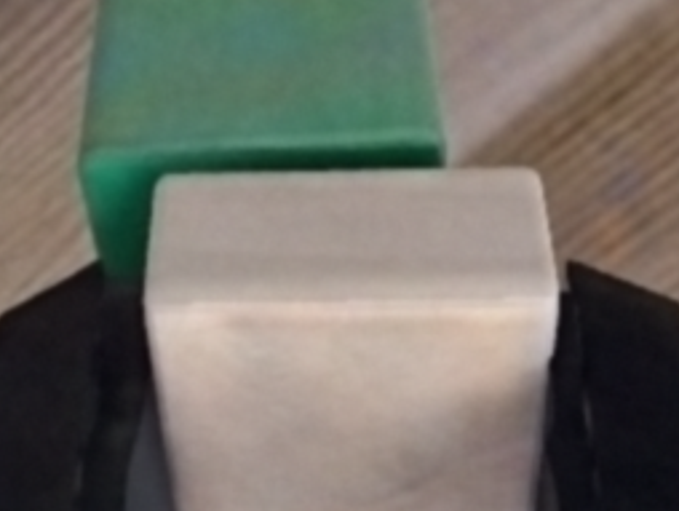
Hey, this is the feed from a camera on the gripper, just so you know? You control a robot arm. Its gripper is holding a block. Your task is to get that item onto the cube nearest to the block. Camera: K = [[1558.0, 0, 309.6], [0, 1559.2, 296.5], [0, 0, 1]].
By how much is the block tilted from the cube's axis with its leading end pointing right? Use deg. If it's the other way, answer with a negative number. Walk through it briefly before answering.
Leading end at (349, 301)
10 mm back along its center line: (350, 392)
If it were straight, that would be at (351, 392)
The difference has a component of 1.2 px left
At about 12.76 px/mm, that's 1.2 / 12.76 = 0.1 mm
Its tail end leans asin(0.1 / 10) = 1° that way, so its leading end points right
Final answer: 1

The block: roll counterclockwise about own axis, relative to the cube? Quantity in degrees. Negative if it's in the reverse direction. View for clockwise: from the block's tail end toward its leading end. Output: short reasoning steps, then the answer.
Across its leading end, its midline runs from (173, 304) to (525, 298)
Matched to the cube, that would run from (174, 309) to (526, 293)
So it's rolled about 2° clockwise
Final answer: -2

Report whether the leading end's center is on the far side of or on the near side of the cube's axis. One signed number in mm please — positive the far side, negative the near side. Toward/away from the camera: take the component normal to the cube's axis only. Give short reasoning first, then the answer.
Leading end at (349, 301), cube at (273, 281)
Gap along the axis ≈ 2.9 mm
Pushed straight on, it lands at (348, 276)
Its miss has a component of 4.3 px to the near side
Scale that way ≈ 8.44 px/mm
Offset = 4.3 / 8.44 = 0.5 mm
Final answer: -0.5

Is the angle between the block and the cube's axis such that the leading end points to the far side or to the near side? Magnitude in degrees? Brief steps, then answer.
If it were straight, the block would be seen about 46° from end-on
It's seen about 45° from end-on
Its tail end leans 46 - 45 = 1° to the near side, so its leading end points to the far side
Final answer: 1° to the far side
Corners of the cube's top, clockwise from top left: (68, 156), (447, 134), (450, 389), (127, 405)
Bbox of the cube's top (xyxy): [68, 134, 450, 405]
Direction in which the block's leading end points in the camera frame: [0.01, -0.71, 0.71]
